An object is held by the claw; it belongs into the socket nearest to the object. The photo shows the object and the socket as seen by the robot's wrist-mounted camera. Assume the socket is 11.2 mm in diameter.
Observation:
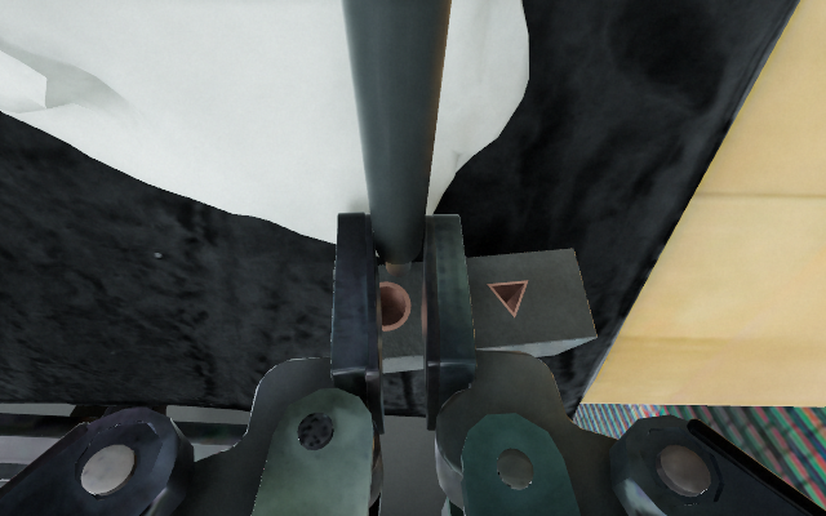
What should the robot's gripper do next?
Move the object 4.0 mm left and 4.8 mm toward the camera. Then push it straight in.
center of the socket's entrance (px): (385, 305)
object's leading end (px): (398, 265)
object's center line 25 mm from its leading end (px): (398, 215)
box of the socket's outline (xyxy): [365, 286, 406, 326]
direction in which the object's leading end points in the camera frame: [-0.03, 0.38, 0.92]
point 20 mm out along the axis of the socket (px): (382, 283)
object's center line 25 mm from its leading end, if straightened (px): (397, 217)
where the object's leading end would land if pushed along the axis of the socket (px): (398, 288)
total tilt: 1°
